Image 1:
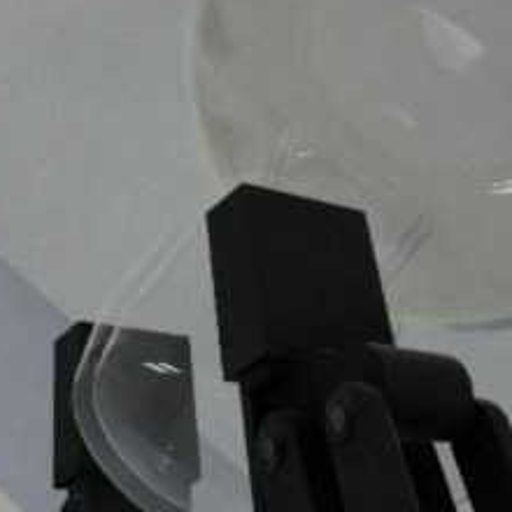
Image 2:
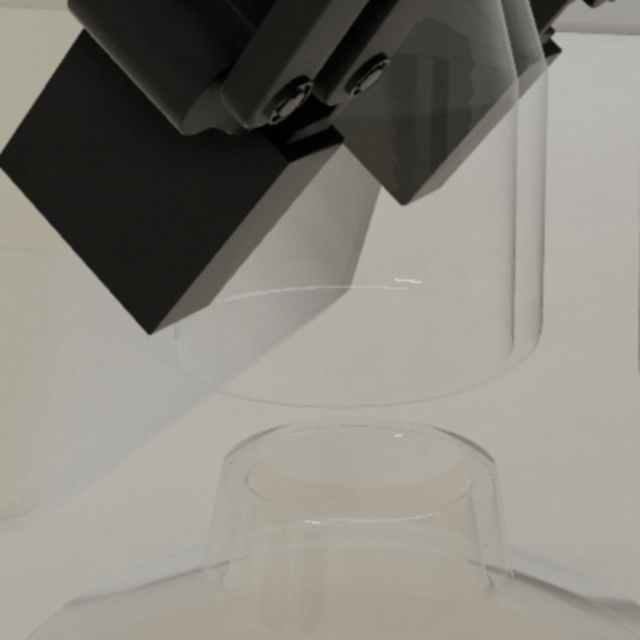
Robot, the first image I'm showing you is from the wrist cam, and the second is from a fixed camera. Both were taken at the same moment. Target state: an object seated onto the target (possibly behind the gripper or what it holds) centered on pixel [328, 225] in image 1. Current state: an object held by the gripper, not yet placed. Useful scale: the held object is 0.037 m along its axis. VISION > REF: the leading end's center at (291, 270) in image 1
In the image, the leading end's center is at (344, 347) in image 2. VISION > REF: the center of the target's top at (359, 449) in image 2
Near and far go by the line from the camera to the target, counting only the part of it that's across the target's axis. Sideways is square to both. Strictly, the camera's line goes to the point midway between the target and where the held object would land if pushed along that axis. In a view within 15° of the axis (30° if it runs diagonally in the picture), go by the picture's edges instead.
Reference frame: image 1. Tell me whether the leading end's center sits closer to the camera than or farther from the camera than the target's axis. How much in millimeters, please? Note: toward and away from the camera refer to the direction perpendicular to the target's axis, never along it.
Farther, 2.1 mm
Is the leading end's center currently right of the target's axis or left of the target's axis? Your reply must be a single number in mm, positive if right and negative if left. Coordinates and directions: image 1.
-0.9
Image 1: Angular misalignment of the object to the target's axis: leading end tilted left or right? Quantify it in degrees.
Right, 1 degree
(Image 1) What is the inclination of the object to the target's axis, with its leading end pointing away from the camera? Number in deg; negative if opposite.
-1
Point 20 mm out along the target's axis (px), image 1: (275, 308)
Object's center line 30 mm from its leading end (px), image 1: (189, 421)
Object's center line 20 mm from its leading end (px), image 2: (340, 121)
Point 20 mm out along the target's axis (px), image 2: (361, 233)
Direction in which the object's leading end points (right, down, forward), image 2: [0.02, 0.96, 0.27]
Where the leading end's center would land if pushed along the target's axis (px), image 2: (344, 456)
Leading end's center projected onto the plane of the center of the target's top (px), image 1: (317, 231)
